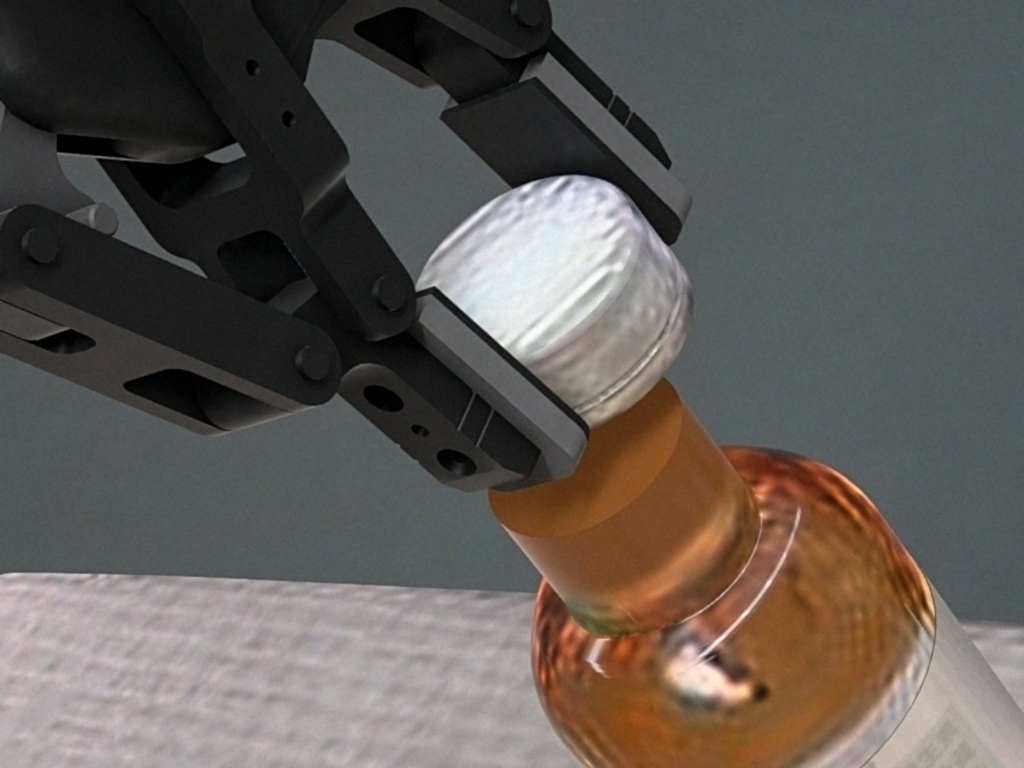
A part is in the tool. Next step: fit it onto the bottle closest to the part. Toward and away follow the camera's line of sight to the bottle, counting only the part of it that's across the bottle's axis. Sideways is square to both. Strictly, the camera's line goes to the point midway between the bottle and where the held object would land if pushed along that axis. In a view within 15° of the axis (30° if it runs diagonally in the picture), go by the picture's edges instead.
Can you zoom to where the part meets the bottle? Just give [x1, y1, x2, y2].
[360, 80, 920, 640]
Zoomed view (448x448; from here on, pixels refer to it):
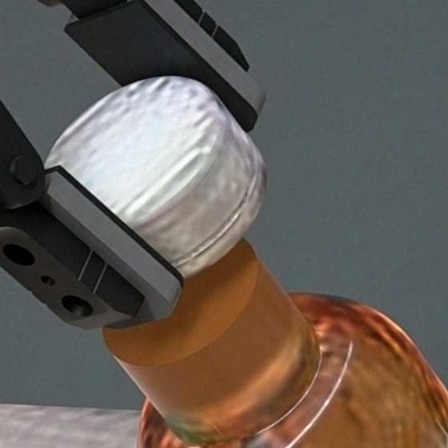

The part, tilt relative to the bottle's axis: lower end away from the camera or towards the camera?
away

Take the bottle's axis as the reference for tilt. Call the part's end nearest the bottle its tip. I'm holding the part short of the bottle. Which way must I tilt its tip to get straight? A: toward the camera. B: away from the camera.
A

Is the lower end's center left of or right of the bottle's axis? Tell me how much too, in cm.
right, 0.87 cm

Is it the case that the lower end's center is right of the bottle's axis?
yes

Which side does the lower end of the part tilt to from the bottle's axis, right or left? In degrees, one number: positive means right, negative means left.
0

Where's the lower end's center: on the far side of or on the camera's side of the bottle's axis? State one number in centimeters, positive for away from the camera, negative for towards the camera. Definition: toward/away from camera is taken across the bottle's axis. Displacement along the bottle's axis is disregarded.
1.15

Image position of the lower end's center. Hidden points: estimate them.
[173, 212]

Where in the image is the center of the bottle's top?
[179, 296]

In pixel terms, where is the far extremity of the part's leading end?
[135, 161]

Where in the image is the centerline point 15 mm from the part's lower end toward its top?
[137, 161]

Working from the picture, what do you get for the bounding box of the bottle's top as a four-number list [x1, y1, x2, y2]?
[102, 229, 258, 366]

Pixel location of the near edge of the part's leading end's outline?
[213, 265]

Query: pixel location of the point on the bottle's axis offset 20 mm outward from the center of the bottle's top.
[129, 229]

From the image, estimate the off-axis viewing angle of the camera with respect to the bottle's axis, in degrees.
52°

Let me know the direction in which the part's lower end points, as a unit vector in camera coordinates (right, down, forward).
[0.46, 0.63, 0.62]

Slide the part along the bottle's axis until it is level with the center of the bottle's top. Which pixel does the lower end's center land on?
[194, 240]
